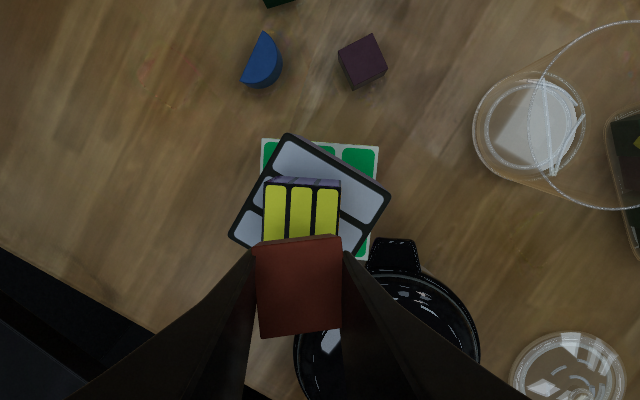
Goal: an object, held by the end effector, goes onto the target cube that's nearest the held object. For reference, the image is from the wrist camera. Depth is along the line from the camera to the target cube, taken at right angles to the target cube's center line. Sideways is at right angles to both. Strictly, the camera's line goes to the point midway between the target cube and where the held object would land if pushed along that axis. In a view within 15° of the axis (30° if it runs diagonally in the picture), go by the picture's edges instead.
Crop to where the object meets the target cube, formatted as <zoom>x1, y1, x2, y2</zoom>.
<zoom>160, 100, 460, 400</zoom>
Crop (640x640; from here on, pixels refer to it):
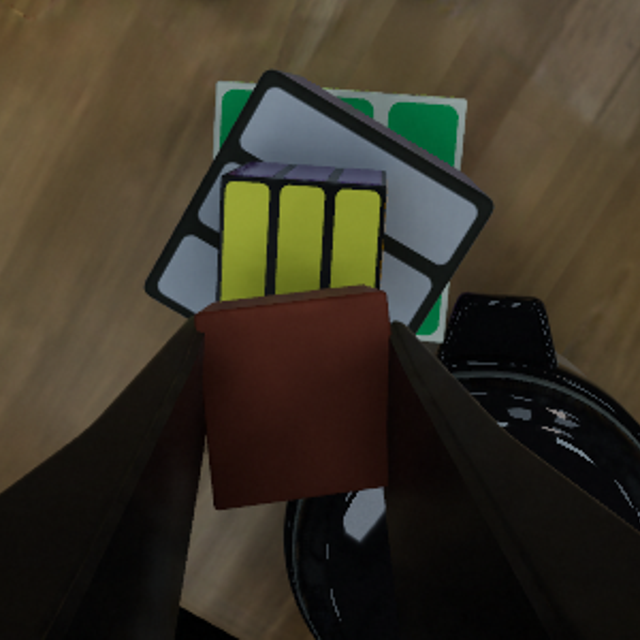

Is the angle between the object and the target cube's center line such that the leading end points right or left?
left

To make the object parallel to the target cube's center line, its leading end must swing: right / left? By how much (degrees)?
right, 3°

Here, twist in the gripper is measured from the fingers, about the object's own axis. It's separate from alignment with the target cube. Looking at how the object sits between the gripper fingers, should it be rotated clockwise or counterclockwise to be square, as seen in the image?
Clockwise

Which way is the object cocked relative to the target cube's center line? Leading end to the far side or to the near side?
far side

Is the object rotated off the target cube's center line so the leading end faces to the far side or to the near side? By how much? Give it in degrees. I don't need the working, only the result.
far side, 14°

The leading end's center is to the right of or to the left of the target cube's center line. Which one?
right

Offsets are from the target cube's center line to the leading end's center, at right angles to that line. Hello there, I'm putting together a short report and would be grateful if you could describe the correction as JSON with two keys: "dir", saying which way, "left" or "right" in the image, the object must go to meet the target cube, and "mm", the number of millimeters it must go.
{"dir": "left", "mm": 6.4}

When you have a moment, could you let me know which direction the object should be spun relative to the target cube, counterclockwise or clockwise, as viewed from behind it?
Clockwise

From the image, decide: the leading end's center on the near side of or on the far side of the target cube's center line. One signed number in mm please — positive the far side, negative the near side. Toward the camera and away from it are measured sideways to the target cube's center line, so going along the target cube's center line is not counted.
14.5

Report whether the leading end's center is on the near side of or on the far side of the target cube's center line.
far side
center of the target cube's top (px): (298, 262)
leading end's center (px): (297, 371)
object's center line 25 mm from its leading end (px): (301, 398)
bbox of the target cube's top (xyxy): [213, 174, 387, 348]
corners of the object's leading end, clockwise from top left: (210, 302), (365, 283), (383, 439), (226, 461)
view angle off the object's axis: 8°
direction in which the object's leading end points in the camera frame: [-0.08, 0.06, 1.00]

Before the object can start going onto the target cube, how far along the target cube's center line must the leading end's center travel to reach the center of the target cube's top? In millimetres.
Unclear when looking along the axis: roughly 4 to 18 mm. A side view would help.
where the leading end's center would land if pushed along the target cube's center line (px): (303, 351)
